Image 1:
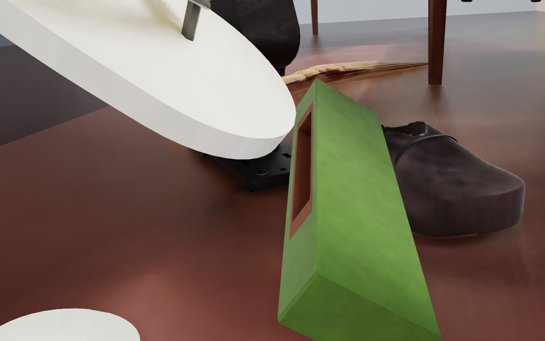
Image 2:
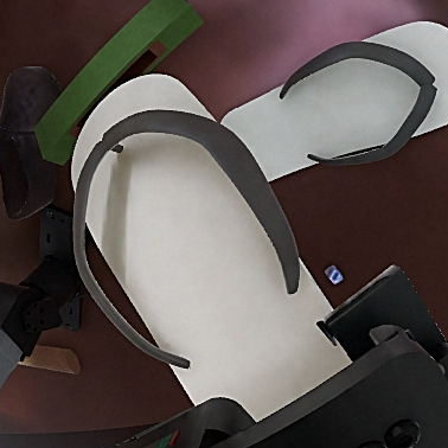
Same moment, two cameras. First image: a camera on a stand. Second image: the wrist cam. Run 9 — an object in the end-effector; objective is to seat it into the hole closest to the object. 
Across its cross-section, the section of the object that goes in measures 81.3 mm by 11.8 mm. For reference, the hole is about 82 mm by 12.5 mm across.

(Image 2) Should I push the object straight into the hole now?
No. Tilt the object's rear end 4.6° farther from the camera, pivoting on its leading end. Roll it 3.5° counterclockwise, as seen from its rear end. Shift the object 9 mm right and 3 mm farther from the camera. Then slide it straight in.
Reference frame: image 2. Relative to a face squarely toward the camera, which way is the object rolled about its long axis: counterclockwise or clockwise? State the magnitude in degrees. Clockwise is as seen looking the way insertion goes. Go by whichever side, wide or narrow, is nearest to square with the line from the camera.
18.8° counterclockwise
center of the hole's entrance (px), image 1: (303, 158)
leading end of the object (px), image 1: (288, 126)
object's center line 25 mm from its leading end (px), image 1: (239, 95)
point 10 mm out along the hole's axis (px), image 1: (282, 147)
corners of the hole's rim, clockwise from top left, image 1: (311, 110), (310, 198), (291, 223), (297, 130)
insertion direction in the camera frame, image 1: [0.86, 0.47, 0.19]
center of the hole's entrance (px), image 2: (115, 90)
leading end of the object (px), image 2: (107, 103)
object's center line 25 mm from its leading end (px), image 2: (118, 121)
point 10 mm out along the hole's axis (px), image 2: (119, 97)
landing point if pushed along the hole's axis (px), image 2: (103, 95)
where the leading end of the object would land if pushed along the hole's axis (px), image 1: (310, 139)
